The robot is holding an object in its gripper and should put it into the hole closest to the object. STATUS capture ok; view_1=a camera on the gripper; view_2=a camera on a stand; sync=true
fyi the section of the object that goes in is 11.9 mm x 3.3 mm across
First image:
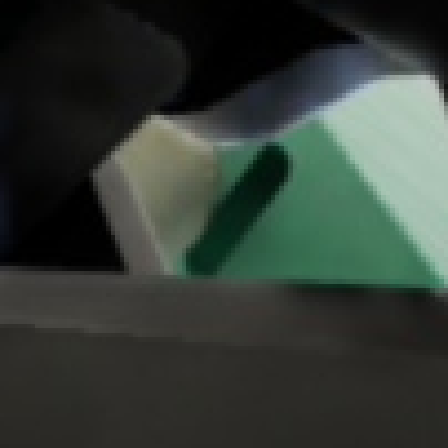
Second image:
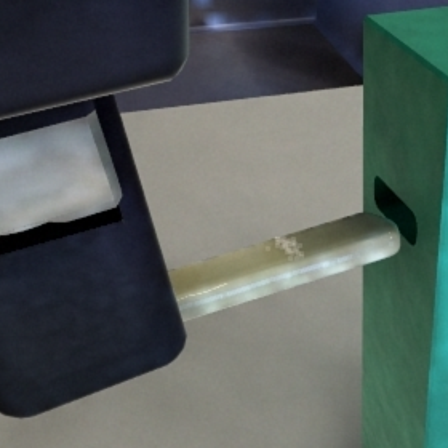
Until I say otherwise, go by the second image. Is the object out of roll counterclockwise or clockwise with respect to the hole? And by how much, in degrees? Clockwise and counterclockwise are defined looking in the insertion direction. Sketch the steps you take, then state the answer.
Across its leading end, its midline runs from (392, 216) to (395, 238)
Matched to the hole, that would run from (393, 217) to (393, 237)
So it's rolled about 12° counterclockwise
Final answer: counterclockwise, 12°
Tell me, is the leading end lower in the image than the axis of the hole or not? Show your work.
Leading end at (393, 227), hole at (394, 210)
Gap along the axis ≈ 1.3 mm
Pushed straight in, it lands at (401, 225)
Its miss has a component of 16.6 px down in the image
Scale that way ≈ 7.16 px/mm
Offset = 16.6 / 7.16 = 2.3 mm
Final answer: yes
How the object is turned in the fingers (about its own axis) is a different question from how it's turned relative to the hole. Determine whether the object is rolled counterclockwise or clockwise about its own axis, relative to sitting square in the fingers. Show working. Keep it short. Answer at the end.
Across its leading end, its midline runs from (392, 216) to (395, 238)
Square in the fingers, that would run from (393, 217) to (393, 237)
So it's rolled about 13° counterclockwise
Final answer: counterclockwise
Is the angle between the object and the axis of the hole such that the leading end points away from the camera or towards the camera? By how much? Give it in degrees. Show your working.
If it were straight, the object would be seen about 67° from end-on
It's seen about 68° from end-on
Its rear end leans 68 - 67 = 1° away from the camera, so its leading end points towards the camera
Final answer: towards, 1°
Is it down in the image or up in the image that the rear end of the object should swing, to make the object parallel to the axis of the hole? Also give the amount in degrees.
up, 4°
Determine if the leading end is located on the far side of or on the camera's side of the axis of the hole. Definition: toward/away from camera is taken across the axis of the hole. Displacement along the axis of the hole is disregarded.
camera's side
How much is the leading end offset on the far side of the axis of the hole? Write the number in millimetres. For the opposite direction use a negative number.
-1.4
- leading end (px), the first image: (204, 221)
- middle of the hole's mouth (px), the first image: (237, 213)
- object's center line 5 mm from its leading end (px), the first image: (157, 194)
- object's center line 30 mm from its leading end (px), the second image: (184, 292)
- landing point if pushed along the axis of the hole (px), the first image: (215, 227)
